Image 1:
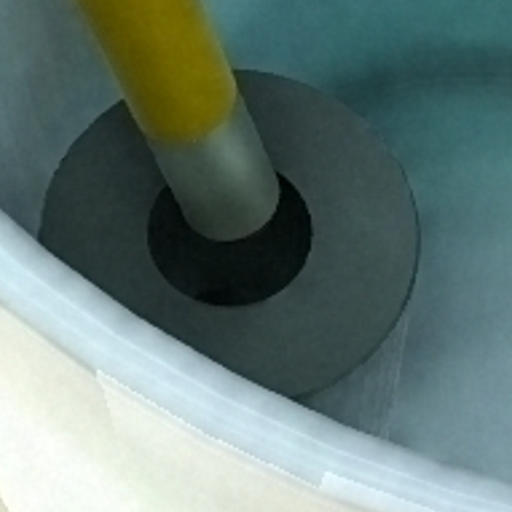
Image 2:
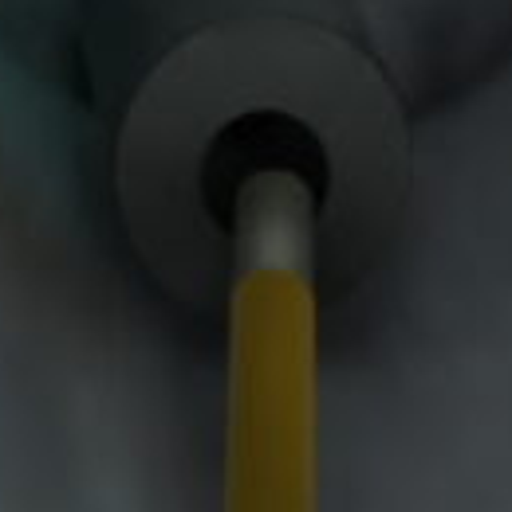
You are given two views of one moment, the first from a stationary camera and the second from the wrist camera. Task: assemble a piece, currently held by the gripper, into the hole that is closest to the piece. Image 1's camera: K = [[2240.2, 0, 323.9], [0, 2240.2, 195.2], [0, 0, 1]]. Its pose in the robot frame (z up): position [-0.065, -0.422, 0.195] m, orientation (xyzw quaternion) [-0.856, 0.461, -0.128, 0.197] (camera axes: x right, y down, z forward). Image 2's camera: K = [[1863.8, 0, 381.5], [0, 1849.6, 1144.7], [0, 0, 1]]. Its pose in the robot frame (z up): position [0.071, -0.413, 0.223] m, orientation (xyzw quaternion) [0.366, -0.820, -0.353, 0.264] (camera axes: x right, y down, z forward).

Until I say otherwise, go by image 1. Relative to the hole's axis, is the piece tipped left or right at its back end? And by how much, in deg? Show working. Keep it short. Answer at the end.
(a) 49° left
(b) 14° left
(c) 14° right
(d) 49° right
Leading end at [237, 211]
20 mm back along its center line: [164, 55]
If it were straight, that would be at [238, 71]
The difference has a component of 74.7 px left
At about 15.52 px/mm, that's 74.7 / 15.52 = 4.8 mm
Its back end leans asin(4.8 / 20) = 14° that way, so its leading end points right
Answer: b
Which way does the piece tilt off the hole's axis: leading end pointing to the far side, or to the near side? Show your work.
Leading end at [237, 211]
20 mm back along its center line: [164, 55]
If it were straight, that would be at [238, 71]
The difference has a component of 21.5 px to the far side
At about 13.38 px/mm, that's 21.5 / 13.38 = 1.6 mm
Its back end leans asin(1.6 / 20) = 5° that way, so its leading end points to the near side
Answer: near side
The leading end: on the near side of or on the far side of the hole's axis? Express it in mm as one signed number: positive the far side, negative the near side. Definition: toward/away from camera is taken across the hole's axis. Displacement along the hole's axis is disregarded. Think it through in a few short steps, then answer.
Image 1: leading end at [237, 211], hole at [229, 231]
Image 2: leading end at [274, 191], hole at [265, 179]
Let g be the gap along the axis, d the offset away from image 1's camera, and s the offset to the right in image 1
s ≈ 0.6 mm
In image 1 it looks 1.4 mm out along the axis: 0.44 g + 0.9 d = 1.4
In image 2 it looks 1.2 mm out along the axis: 0.42 g - 0.5 d - 0.75 s = 1.2
Solving: g = 3.7 mm, d = -0.2 mm
Answer: -0.2
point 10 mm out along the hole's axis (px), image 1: [229, 168]
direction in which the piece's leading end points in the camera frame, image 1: [0.21, 0.51, 0.83]
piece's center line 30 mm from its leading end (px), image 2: [270, 426]
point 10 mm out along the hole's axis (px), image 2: [280, 229]
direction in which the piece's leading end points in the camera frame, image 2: [-0.02, -0.89, 0.45]
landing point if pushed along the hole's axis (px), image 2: [268, 173]
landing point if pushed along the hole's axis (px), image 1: [237, 233]
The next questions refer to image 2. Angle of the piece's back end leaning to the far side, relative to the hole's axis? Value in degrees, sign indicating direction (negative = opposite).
9
